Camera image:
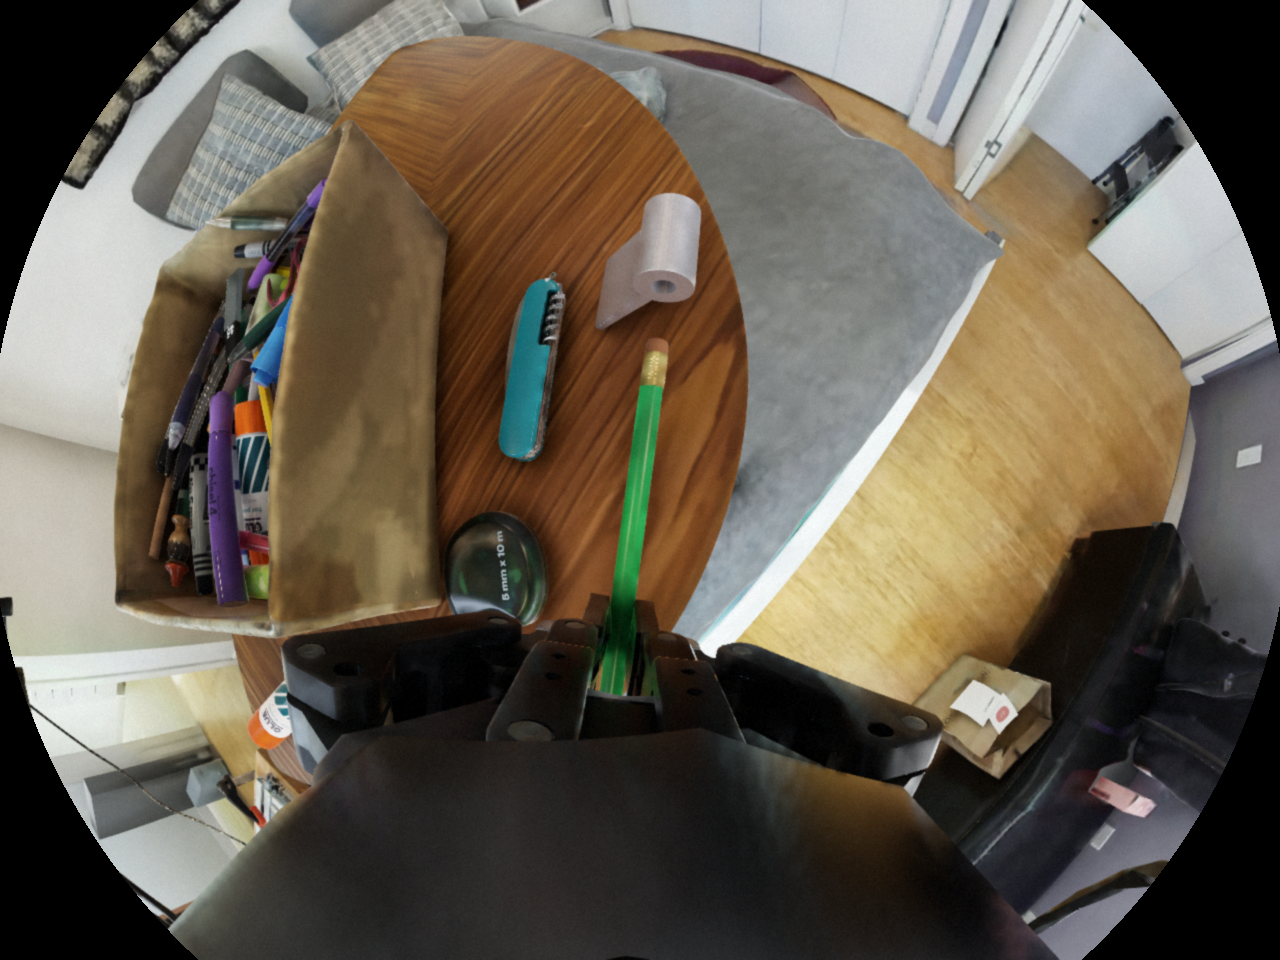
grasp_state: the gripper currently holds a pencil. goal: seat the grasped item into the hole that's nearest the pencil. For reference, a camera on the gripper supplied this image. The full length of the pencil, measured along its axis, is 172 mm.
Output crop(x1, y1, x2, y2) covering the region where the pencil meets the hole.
crop(560, 210, 760, 410)
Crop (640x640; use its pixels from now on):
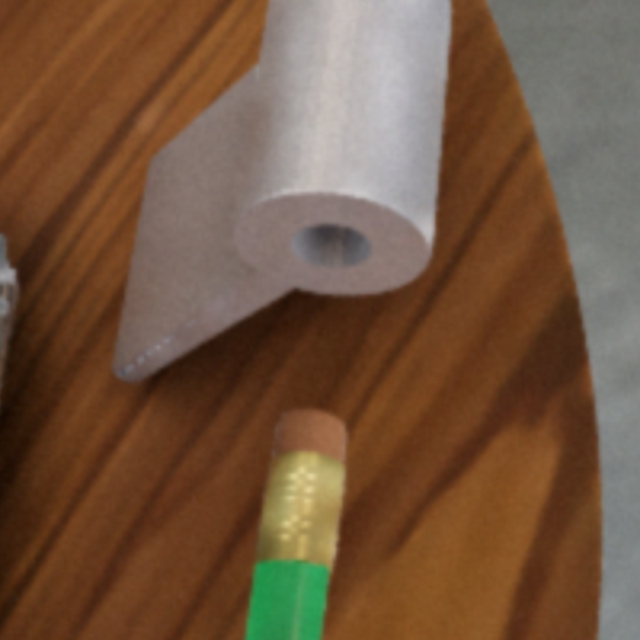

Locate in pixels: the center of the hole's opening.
(331, 246)

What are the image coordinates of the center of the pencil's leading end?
(313, 419)

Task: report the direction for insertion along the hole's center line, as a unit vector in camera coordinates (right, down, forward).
[0.12, -0.98, 0.12]

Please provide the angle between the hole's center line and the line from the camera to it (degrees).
58°

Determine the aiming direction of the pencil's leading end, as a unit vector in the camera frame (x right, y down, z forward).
[0.13, -0.99, 0.11]

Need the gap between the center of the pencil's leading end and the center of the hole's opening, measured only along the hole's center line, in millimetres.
26.5 mm

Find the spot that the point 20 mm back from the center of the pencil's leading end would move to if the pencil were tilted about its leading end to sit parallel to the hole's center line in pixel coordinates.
(294, 578)

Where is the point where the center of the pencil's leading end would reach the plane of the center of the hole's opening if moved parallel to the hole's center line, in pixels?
(336, 232)

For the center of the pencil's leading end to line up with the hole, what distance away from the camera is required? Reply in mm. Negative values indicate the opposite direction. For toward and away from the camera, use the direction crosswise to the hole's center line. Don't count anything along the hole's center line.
3.7
